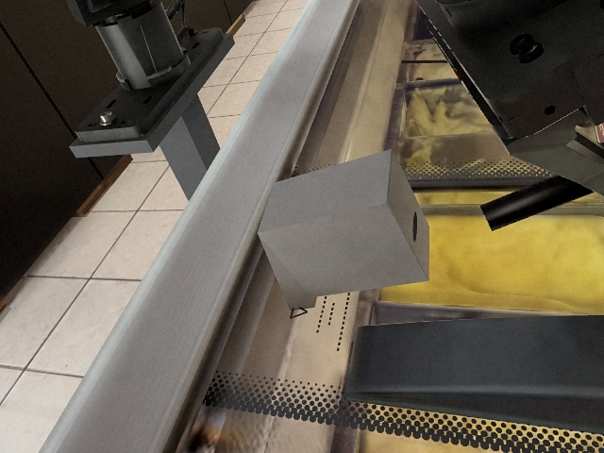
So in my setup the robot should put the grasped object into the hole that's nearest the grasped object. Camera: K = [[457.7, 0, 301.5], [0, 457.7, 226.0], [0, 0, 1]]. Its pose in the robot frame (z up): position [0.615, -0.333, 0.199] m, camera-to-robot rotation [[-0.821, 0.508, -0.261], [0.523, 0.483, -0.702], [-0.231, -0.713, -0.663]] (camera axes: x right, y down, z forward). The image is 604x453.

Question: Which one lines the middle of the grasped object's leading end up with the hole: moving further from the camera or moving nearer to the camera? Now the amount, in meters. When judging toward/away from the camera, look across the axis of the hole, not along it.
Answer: 0.0026 m nearer

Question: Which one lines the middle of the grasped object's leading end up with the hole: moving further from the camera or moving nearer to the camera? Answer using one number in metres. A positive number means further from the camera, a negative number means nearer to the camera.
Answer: -0.0026

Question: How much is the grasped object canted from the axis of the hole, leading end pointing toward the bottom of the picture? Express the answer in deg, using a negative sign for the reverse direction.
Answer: +11

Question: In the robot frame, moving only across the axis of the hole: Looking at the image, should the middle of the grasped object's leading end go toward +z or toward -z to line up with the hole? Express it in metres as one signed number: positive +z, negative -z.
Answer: +0.0034

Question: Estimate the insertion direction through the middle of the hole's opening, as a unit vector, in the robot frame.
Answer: [0.68, -0.69, -0.25]

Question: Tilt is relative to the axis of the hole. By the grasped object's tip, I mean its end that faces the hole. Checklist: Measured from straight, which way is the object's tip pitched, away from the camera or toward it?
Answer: The tip is pitched 8° toward the camera.

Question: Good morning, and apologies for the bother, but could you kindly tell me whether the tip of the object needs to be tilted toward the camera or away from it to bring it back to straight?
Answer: Away

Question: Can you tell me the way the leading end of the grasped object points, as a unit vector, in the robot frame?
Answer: [0.82, -0.49, -0.29]
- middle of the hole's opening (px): (415, 226)
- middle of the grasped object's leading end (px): (485, 218)
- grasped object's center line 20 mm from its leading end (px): (534, 198)
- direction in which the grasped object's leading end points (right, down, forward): [-0.87, 0.38, 0.32]
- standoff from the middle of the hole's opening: 0.0291 m
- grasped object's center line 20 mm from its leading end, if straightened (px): (538, 207)
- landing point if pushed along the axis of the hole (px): (417, 231)
